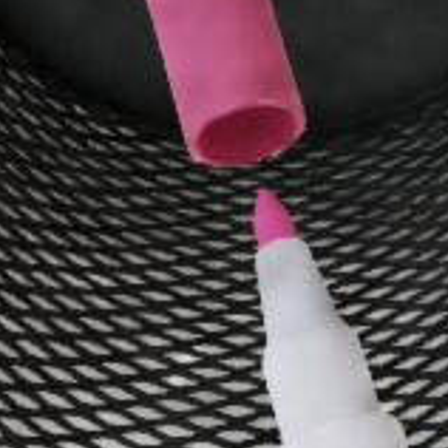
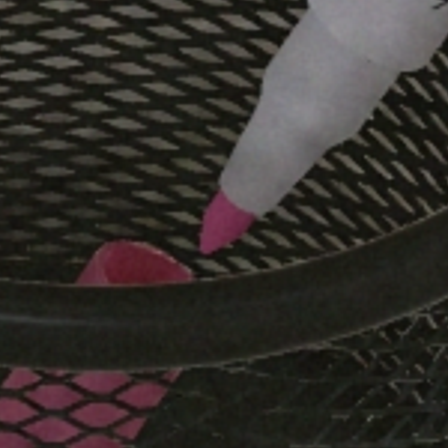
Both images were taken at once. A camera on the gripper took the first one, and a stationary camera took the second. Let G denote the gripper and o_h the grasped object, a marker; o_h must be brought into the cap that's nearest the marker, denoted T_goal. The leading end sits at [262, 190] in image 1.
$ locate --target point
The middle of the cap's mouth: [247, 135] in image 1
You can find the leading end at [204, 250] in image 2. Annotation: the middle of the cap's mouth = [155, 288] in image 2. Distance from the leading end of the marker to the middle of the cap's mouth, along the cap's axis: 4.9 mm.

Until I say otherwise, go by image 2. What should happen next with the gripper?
It's lined up and straight, so guide it straight in.
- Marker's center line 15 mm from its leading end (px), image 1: [307, 341]
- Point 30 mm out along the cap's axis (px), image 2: [354, 6]
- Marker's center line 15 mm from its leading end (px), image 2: [303, 111]
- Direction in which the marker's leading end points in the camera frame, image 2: [-0.50, 0.72, 0.48]
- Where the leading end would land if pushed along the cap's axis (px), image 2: [172, 294]
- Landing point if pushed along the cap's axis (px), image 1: [249, 143]
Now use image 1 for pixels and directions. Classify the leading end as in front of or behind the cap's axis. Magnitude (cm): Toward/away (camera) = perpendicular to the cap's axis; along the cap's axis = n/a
Behind, 0.16 cm
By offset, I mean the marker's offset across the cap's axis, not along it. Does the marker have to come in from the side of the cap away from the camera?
Yes
